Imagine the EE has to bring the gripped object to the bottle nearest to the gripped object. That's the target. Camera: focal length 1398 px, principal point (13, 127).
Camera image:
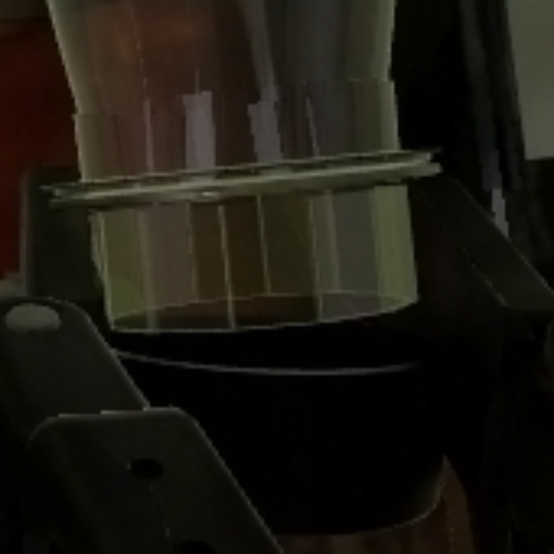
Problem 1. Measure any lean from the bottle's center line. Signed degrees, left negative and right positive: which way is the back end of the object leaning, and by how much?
-7°
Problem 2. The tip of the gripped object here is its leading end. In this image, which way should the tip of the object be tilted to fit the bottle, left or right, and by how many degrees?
Left, 7 degrees
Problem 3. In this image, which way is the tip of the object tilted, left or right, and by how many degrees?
Right, 7 degrees
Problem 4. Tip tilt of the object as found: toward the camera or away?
As found, the tip is tilted 2° toward the camera.
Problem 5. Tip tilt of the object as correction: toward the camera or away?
As correction, the tip should be tilted 2° away from the camera.
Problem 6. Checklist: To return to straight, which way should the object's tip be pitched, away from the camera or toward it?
The tip should be pitched 2° away from the camera.
